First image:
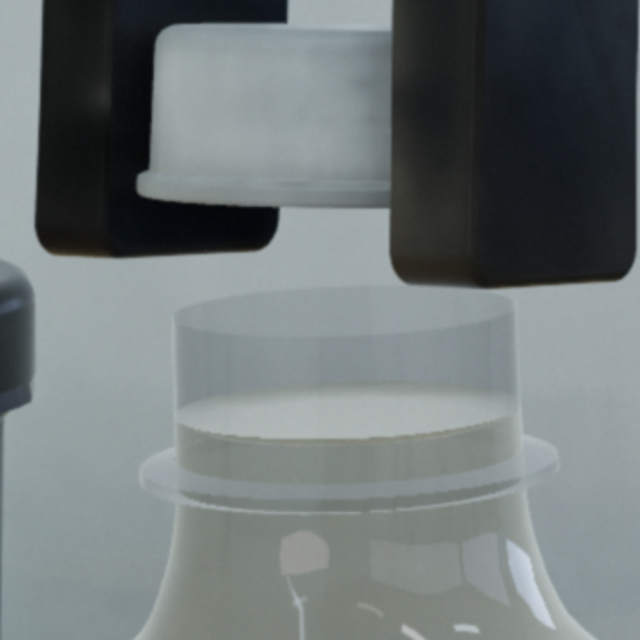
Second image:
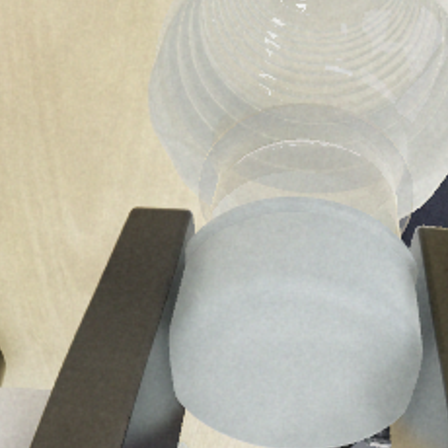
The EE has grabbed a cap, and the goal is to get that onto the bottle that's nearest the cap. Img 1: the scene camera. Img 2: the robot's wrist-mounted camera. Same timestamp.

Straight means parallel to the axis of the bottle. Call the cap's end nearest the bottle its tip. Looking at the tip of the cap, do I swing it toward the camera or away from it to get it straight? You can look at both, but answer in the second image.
Toward
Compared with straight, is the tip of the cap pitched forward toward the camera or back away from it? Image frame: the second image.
The tip is pitched back away from the camera.
